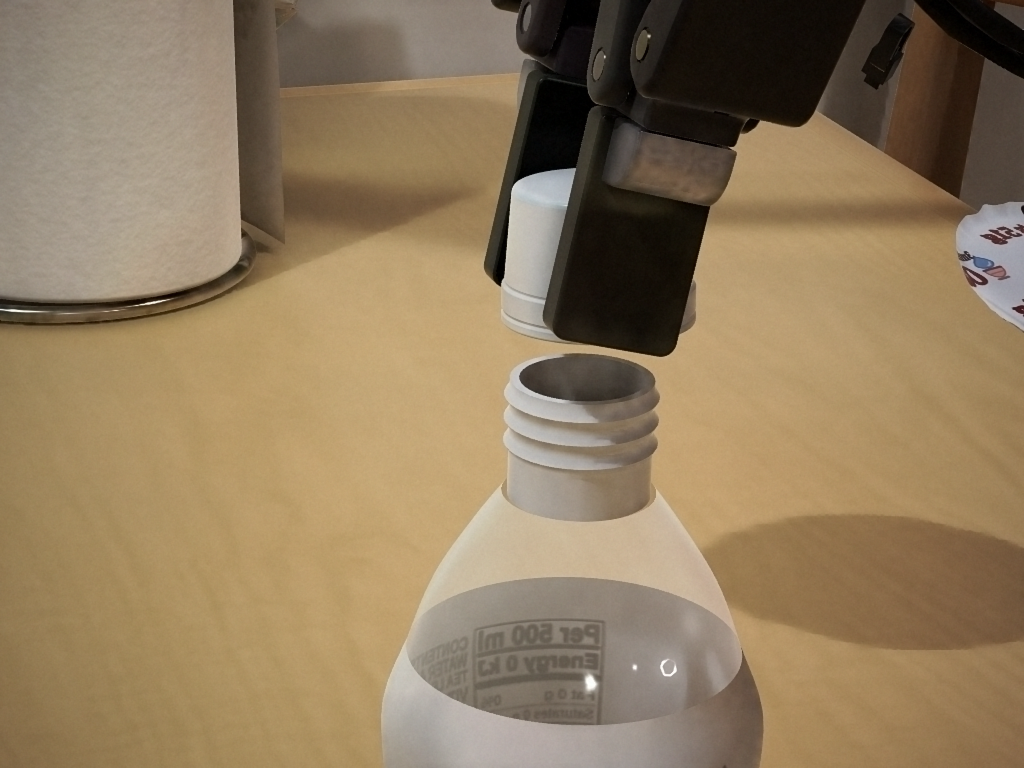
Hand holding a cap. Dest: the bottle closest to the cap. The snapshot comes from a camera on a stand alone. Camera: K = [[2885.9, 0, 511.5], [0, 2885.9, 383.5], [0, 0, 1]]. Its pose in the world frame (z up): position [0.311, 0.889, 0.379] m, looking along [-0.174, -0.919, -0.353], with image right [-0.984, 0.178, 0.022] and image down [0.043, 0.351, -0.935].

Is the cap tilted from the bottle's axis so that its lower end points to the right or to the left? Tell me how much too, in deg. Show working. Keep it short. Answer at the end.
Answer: Lower end at (598, 320)
10 mm back along its center line: (598, 262)
If it were straight, that would be at (600, 263)
The difference has a component of 1.4 px to the left
At about 5.97 px/mm, that's 1.4 / 5.97 = 0.2 mm
Its upper end leans asin(0.2 / 10) = 1° that way, so its lower end points to the right
Answer: right, 1°
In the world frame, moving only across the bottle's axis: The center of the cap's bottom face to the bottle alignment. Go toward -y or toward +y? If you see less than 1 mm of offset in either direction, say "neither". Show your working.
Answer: Move to the right ≈ -2.4 mm, along [-0.98, 0.21, 0.00]
Move further from the camera ≈ 3.3 mm, along [-0.21, -0.98, 0.00]
y: -2.4 × 0.21 + 3.3 × -0.98 = -3.7 mm
Answer: -y
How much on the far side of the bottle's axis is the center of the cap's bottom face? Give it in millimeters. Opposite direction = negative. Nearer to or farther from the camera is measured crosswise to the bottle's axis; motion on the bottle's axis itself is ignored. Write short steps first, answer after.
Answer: Lower end at (598, 320), bottle at (582, 378)
Gap along the axis ≈ 11.8 mm
Pushed straight on, it lands at (596, 385)
Its miss has a component of 6.9 px nearer to the camera
Scale that way ≈ 2.06 px/mm
Offset = 6.9 / 2.06 = 3.3 mm
Answer: -3.3
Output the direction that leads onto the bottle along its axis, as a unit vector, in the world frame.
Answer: [0.00, 0.00, -1.00]
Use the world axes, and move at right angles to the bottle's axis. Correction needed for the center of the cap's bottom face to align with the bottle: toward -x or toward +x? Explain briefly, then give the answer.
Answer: Move to the right ≈ -2.4 mm, along [-0.98, 0.21, 0.00]
Move further from the camera ≈ 3.3 mm, along [-0.21, -0.98, 0.00]
x: -2.4 × -0.98 + 3.3 × -0.21 = 1.7 mm
Answer: +x
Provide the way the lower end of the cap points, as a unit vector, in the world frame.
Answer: [-0.01, 0.07, -1.00]
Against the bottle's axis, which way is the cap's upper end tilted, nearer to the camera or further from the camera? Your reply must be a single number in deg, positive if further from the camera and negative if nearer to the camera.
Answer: 4
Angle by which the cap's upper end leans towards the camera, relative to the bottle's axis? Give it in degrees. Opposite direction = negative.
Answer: -4
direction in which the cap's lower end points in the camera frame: [0.00, 0.96, 0.28]
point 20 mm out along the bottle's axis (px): (585, 267)
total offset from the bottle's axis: 4.1 mm
